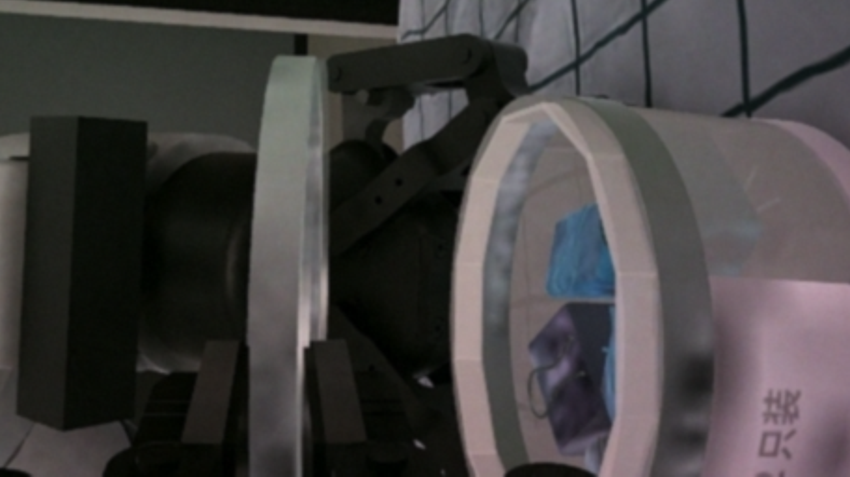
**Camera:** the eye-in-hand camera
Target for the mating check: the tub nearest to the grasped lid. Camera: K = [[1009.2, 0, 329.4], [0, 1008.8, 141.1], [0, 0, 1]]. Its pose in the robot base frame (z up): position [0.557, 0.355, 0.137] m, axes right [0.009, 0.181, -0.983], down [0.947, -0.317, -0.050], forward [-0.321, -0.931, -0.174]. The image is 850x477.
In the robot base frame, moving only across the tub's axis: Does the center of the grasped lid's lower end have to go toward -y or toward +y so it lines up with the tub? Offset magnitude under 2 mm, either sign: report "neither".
-y
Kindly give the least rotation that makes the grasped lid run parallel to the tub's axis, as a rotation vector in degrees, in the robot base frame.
[-11, 2, 0]
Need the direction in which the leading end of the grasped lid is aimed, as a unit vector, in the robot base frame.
[0.04, 0.20, -0.98]
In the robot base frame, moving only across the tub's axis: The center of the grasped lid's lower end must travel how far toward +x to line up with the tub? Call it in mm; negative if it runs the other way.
-1
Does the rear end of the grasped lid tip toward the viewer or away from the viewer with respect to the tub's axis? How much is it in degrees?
Away, 12°
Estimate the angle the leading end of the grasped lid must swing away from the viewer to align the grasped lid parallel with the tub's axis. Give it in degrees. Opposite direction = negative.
12
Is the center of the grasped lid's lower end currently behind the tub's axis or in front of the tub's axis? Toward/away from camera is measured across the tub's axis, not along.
In front
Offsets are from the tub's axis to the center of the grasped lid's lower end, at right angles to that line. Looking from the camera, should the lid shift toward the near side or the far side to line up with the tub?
Far side
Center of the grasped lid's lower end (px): (320, 313)
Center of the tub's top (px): (519, 320)
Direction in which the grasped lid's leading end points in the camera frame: [1.00, 0.02, -0.03]
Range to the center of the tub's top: 22.3 cm
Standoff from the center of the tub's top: 45 mm
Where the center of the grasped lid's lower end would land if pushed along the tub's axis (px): (532, 318)
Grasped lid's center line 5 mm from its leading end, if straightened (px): (295, 313)
